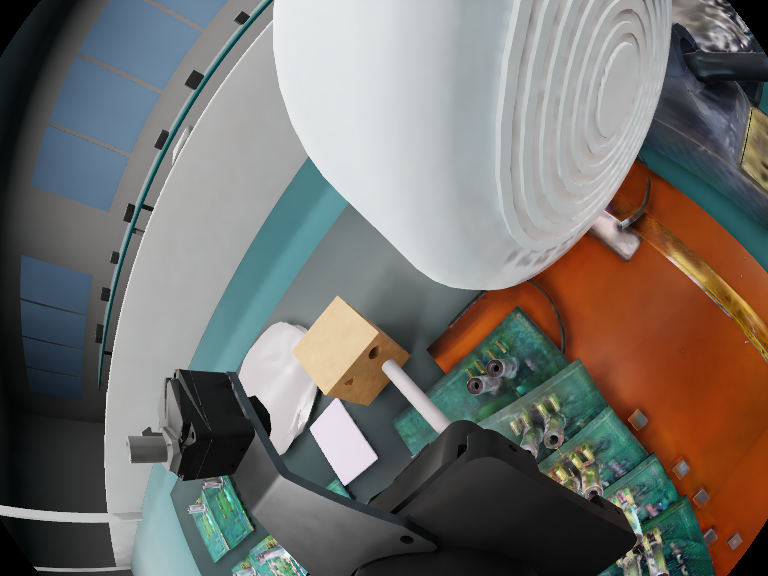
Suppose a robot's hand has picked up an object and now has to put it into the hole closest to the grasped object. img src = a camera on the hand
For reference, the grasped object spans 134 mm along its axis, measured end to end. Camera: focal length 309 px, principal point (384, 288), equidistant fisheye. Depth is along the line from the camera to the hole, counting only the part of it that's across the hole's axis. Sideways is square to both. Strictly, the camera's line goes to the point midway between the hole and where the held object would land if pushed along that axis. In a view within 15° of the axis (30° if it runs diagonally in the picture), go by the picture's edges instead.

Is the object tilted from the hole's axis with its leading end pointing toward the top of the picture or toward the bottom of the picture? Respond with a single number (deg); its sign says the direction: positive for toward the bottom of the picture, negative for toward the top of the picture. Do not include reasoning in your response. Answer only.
-5
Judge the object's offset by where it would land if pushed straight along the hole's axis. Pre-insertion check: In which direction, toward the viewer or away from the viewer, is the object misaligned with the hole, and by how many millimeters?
Away from the viewer, 8 mm
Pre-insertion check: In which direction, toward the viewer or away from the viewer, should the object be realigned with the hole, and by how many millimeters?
Toward the viewer, 8 mm
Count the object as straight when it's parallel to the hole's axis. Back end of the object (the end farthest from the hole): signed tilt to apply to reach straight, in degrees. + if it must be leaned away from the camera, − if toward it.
2°
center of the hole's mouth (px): (375, 352)
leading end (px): (387, 364)
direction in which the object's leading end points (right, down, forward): [-0.56, -0.51, 0.64]
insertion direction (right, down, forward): [-0.64, -0.47, 0.60]
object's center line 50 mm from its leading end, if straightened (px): (442, 413)
